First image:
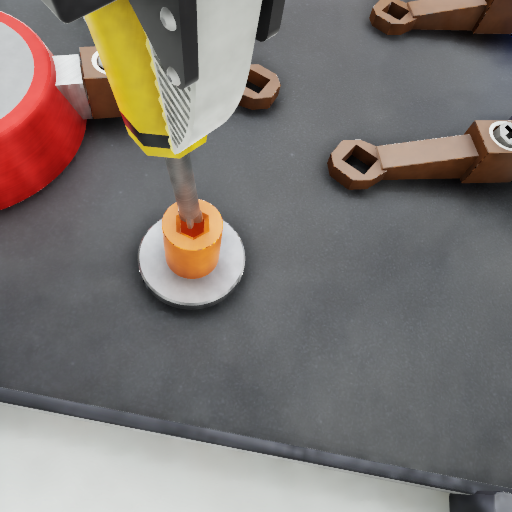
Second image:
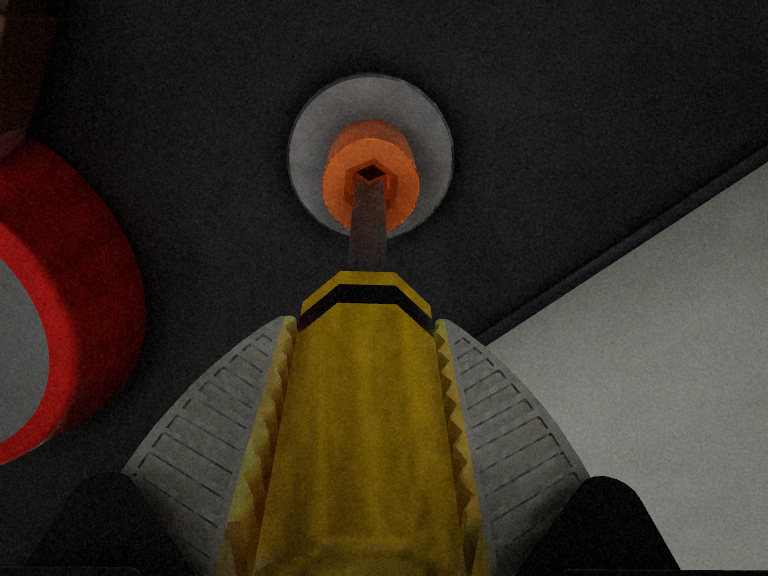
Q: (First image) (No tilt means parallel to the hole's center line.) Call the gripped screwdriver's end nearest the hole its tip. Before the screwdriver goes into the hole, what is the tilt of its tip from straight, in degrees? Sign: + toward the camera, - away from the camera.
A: -4°
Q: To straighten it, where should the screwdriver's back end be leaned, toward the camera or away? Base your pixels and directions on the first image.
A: It should be leaned away from the camera.
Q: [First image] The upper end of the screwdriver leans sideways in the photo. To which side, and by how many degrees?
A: Left, 6°
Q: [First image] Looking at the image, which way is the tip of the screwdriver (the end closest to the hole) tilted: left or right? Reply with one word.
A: right
